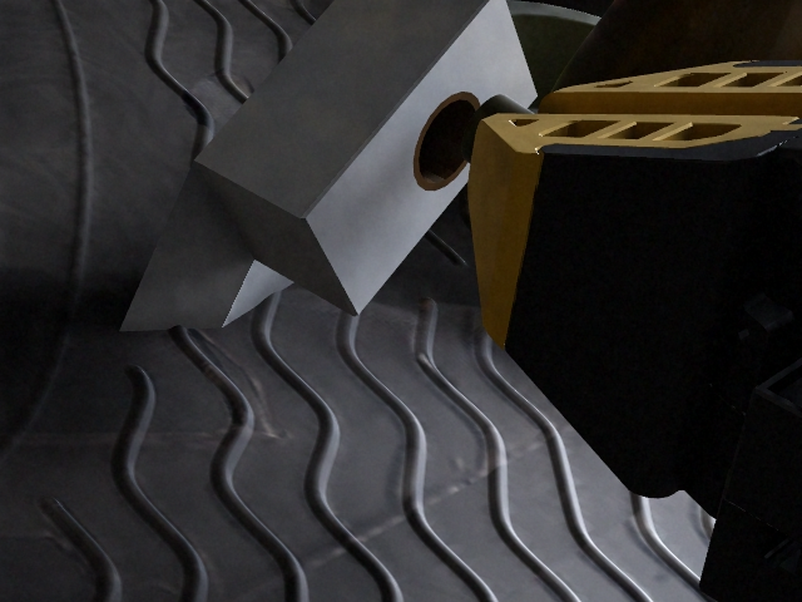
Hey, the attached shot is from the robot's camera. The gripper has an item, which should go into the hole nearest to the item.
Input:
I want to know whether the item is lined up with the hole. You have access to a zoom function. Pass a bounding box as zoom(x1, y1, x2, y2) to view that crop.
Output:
zoom(360, 20, 570, 230)
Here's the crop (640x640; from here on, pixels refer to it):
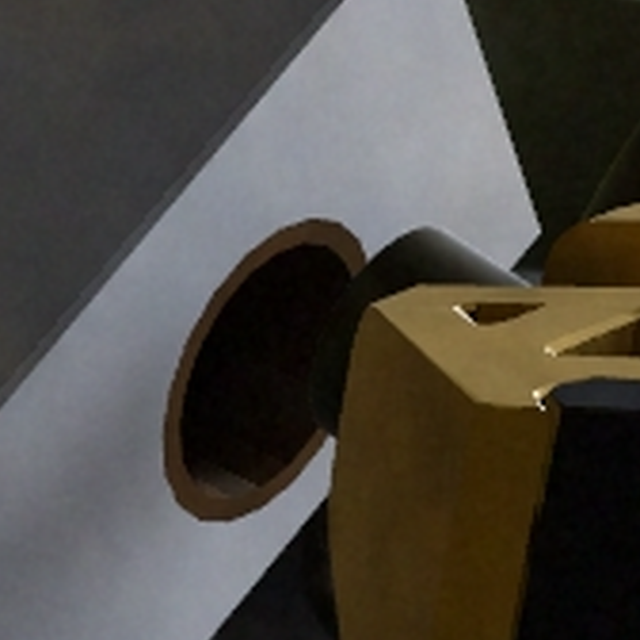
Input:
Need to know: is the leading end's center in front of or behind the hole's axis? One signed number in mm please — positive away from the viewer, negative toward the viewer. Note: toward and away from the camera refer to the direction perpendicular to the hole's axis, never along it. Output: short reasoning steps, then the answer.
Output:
Leading end at (381, 329), hole at (269, 371)
Gap along the axis ≈ 5.4 mm
Pushed straight in, it lands at (311, 295)
Its miss has a component of 4.3 px away from the viewer
Scale that way ≈ 8.74 px/mm
Offset = 4.3 / 8.74 = 0.5 mm
Final answer: 0.5
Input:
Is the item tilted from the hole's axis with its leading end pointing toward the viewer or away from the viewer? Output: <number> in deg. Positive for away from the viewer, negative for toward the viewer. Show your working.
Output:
If it were straight, the item would be seen about 59° from end-on
It's seen about 62° from end-on
Its back end leans 62 - 59 = 3° away from the viewer, so its leading end points toward the viewer
Final answer: -3
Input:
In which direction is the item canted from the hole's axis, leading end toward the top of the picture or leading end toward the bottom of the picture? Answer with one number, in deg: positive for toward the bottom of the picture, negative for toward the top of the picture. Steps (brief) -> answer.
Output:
Leading end at (381, 329)
10 mm back along its center line: (511, 407)
If it were straight, that would be at (513, 393)
The difference has a component of 13.0 px toward the bottom of the picture
At about 17.25 px/mm, that's 13.0 / 17.25 = 0.8 mm
Its back end leans asin(0.8 / 10) = 5° that way, so its leading end points toward the top of the picture
Final answer: -5
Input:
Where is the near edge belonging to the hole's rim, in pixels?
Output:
(202, 340)
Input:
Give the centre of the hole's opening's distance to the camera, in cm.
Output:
34.1 cm
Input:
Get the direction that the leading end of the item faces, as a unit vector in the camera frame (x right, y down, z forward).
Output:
[-0.74, -0.49, 0.45]
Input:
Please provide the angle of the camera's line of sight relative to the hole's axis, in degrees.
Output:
58 deg
